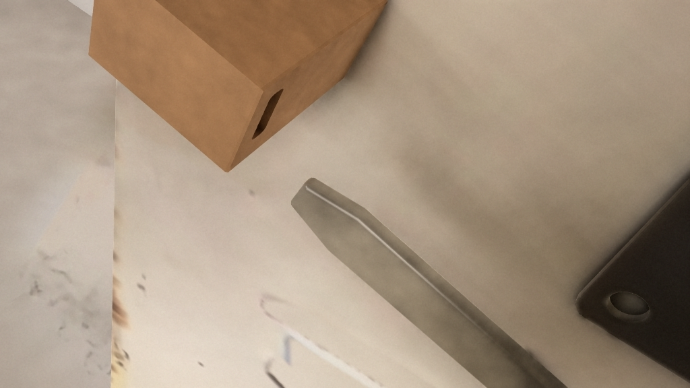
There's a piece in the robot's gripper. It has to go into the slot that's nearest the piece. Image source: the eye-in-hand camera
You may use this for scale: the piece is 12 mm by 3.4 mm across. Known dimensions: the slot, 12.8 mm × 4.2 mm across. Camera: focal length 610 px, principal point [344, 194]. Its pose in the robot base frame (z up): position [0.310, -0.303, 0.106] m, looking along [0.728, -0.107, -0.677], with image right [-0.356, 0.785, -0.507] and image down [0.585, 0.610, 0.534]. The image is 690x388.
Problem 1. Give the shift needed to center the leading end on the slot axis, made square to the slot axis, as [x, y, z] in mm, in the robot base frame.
[-1.9, 0.1, -6.7]
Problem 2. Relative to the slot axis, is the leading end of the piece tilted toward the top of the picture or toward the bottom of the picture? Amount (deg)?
1° up
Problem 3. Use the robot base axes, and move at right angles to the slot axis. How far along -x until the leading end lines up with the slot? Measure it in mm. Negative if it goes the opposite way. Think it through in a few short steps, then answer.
Move toward the bottom of the picture ≈ -6.3 mm, along [0.67, -0.04, 0.74]
Move to the far side ≈ 3.1 mm, along [0.74, -0.04, -0.67]
x: -6.3 × 0.67 + 3.1 × 0.74 = -1.9 mm
Answer: +1.9
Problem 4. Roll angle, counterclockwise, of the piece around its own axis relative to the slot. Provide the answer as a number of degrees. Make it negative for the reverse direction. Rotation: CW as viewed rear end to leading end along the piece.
-4
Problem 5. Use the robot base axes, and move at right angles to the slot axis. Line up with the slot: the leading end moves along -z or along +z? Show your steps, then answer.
Move toward the bottom of the picture ≈ -6.3 mm, along [0.67, -0.04, 0.74]
Move to the far side ≈ 3.1 mm, along [0.74, -0.04, -0.67]
z: -6.3 × 0.74 + 3.1 × -0.67 = -6.7 mm
Answer: -z
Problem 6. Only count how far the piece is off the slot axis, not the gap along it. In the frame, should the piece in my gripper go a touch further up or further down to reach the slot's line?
up
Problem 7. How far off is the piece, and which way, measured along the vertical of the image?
6.3 mm toward the bottom
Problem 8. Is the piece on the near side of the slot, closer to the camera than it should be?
Yes
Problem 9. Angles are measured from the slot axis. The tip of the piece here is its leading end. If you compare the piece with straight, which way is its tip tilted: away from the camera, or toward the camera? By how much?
Toward the camera, 4 degrees
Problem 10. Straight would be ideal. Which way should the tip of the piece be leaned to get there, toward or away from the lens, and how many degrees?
Away from the lens, 4°
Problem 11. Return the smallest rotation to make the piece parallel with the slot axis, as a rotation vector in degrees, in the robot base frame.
[2, 0, 3]
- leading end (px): [299, 189]
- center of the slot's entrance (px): [267, 114]
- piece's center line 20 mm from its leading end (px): [386, 264]
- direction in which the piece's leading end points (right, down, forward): [-0.75, -0.66, 0.00]
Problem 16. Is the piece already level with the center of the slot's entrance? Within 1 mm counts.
no
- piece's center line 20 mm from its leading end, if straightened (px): [388, 264]
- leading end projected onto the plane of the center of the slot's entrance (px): [240, 139]
